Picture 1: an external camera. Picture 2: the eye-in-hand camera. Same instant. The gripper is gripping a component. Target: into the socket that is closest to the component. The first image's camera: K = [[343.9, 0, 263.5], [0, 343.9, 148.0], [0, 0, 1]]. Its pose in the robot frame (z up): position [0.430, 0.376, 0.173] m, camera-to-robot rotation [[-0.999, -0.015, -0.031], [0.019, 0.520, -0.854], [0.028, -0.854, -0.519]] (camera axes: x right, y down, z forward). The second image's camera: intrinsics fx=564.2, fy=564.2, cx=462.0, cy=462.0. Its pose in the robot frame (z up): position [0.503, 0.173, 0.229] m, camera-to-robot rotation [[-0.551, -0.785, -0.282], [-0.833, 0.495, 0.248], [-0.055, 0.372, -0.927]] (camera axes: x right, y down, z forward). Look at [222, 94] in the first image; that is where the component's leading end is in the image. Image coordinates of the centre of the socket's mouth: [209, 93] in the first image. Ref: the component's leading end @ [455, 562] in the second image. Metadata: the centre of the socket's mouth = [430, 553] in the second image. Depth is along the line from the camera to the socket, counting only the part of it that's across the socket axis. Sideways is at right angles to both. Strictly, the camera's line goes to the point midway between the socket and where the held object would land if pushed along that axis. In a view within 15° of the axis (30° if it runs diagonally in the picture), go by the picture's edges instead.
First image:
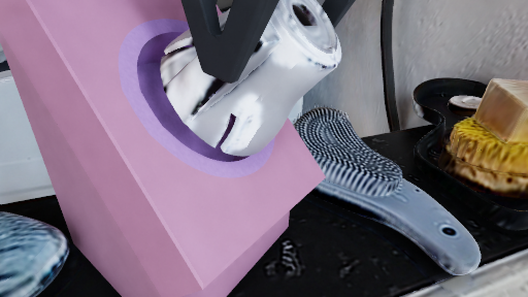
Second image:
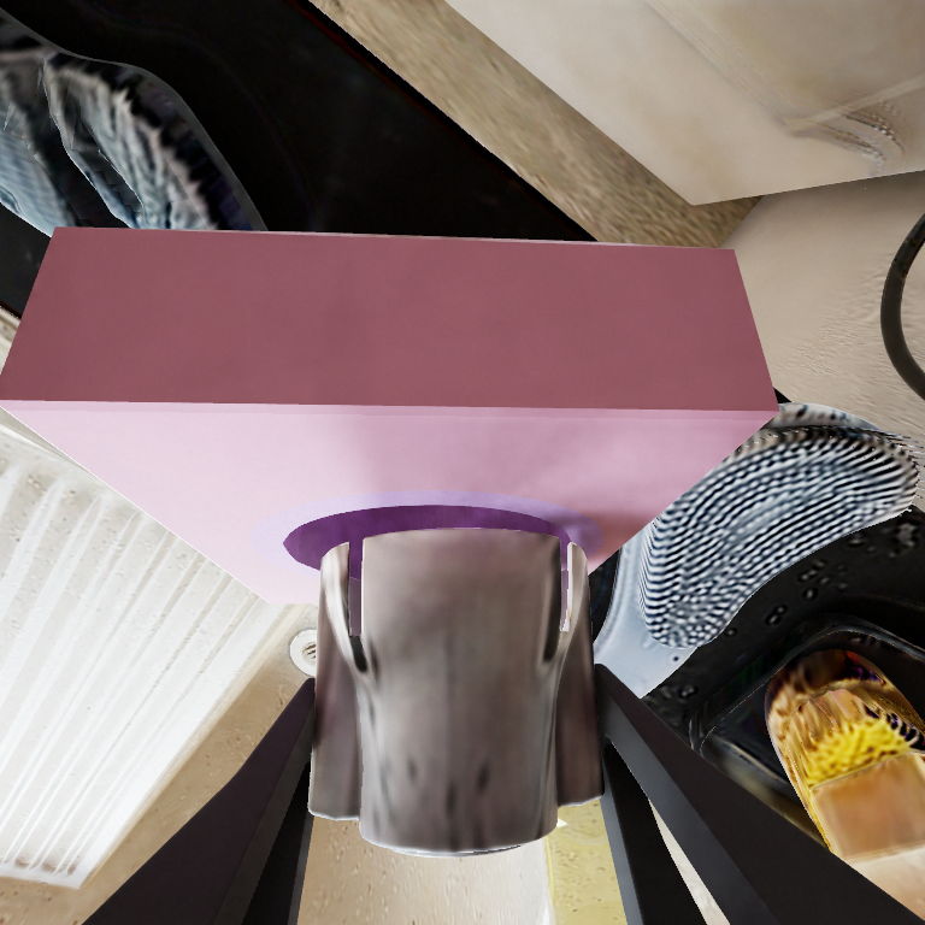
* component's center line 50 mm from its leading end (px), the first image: [298, 27]
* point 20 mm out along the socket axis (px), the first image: [234, 69]
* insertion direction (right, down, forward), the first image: [-0.64, 0.43, 0.64]
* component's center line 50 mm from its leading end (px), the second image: [463, 796]
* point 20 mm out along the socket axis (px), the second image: [430, 639]
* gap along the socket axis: 2 mm
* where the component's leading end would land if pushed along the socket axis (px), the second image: [455, 556]
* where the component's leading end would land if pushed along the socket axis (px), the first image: [221, 96]
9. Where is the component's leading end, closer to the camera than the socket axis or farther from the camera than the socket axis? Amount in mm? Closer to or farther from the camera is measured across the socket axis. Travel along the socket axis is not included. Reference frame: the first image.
farther, 5 mm
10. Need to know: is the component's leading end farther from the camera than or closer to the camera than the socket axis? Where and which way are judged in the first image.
farther
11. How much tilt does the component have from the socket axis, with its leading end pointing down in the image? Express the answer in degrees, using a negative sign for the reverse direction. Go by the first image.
-1.3
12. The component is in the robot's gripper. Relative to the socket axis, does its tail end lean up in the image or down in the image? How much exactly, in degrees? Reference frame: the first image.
down, 1.3 degrees
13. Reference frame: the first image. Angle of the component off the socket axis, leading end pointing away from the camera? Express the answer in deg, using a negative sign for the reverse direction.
-0.9
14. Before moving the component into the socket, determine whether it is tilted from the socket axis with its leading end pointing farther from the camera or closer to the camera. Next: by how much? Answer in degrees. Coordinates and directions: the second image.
closer, 1.0 degrees
